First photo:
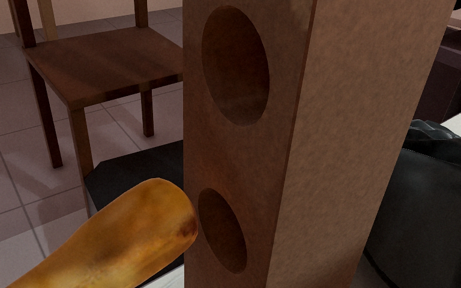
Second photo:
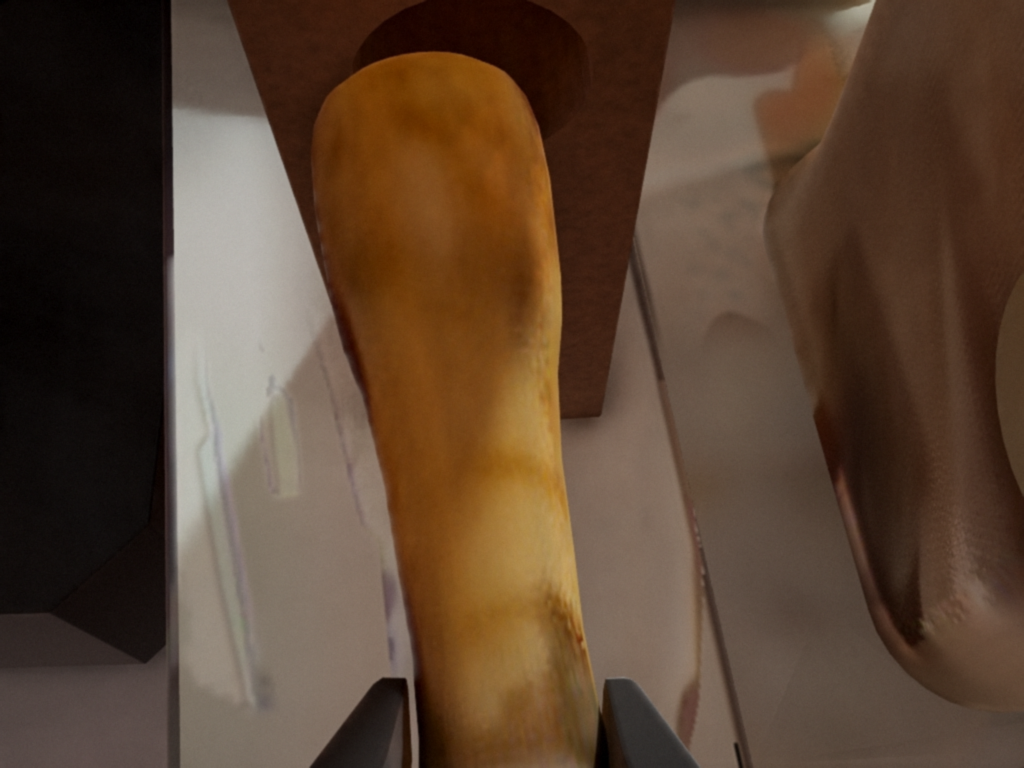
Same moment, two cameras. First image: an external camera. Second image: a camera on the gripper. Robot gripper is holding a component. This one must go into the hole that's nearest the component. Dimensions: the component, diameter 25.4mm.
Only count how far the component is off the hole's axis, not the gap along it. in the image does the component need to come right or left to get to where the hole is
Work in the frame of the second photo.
right
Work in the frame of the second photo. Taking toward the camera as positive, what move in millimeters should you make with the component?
-13.4 mm
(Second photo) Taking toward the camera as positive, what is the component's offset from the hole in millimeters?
13.4 mm
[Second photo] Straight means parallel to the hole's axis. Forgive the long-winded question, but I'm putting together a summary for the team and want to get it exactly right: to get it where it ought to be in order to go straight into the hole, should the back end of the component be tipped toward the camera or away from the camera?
Toward
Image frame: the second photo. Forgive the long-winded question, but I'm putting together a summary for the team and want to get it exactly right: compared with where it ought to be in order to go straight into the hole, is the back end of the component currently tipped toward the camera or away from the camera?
Away
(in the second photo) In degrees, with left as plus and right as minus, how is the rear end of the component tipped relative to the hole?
-5°
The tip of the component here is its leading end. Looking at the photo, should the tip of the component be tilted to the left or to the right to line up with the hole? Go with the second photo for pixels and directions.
To the right.
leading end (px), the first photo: (186, 200)
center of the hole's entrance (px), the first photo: (220, 230)
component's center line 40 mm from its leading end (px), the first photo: (70, 282)
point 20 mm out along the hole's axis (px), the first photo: (166, 254)
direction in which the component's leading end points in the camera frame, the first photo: [0.77, -0.53, 0.35]
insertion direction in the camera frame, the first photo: [0.83, -0.27, 0.48]
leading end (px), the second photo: (416, 75)
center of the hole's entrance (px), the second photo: (472, 84)
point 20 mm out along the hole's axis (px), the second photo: (481, 218)
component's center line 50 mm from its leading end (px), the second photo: (480, 527)
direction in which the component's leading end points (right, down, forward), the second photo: [-0.15, -0.98, 0.14]
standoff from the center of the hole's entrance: 9.8 mm
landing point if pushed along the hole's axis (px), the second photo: (413, 8)
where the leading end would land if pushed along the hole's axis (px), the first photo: (212, 189)
